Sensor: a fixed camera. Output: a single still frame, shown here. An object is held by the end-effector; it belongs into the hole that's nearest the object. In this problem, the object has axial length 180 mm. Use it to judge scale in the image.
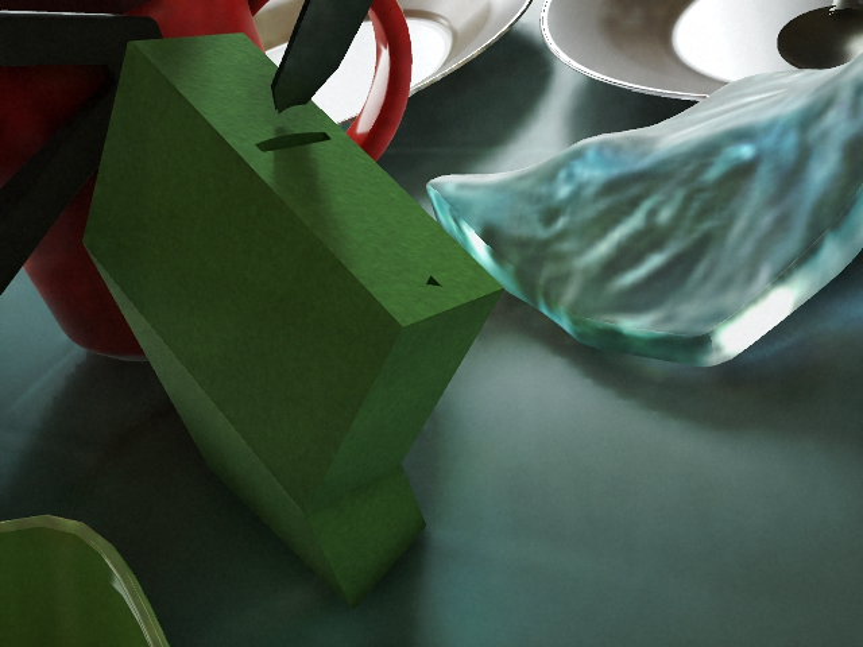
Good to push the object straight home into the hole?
Not yet. Tilt the object's back end 4° left and 19° to the far side, pivoting on its leading end. Move the object 2.5 mm right and 7.3 mm to the near side. Then guide it straight in.
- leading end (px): (289, 106)
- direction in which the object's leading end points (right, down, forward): [-0.41, 0.43, 0.81]
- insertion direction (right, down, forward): [-0.38, 0.69, 0.61]
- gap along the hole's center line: 1.8 mm
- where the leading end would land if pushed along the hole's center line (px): (286, 114)
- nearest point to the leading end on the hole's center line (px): (296, 132)
